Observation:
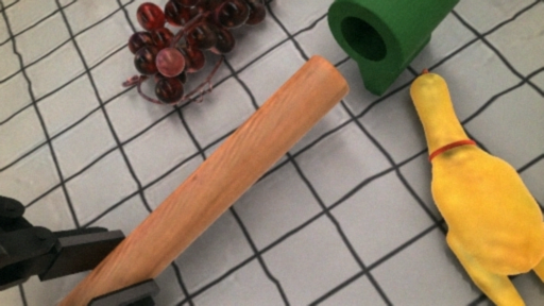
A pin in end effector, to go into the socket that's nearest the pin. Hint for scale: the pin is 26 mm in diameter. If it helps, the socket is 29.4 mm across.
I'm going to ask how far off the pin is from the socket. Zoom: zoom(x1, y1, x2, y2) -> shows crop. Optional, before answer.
zoom(170, 0, 460, 290)
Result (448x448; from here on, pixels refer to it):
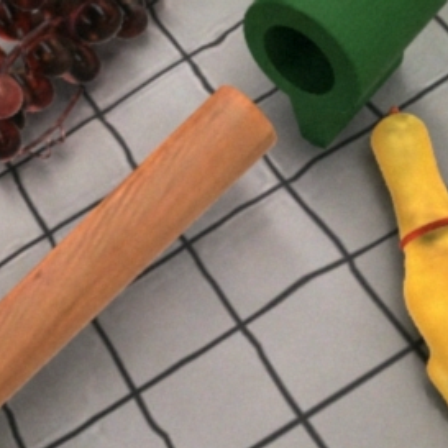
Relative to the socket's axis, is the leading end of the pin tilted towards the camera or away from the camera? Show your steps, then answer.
If it were straight, the pin would be seen about 67° from end-on
It's seen about 76° from end-on
Its rear end leans 76 - 67 = 9° away from the camera, so its leading end points towards the camera
So: Towards
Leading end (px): [250, 113]
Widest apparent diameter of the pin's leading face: 79 px
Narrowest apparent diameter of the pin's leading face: 20 px
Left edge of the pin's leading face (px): [223, 84]
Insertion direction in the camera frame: [0.67, -0.73, 0.13]
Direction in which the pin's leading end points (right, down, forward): [0.72, -0.69, -0.02]
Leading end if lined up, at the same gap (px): [250, 113]
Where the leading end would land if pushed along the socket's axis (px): [297, 61]
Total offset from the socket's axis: 0.1 mm
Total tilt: 9°
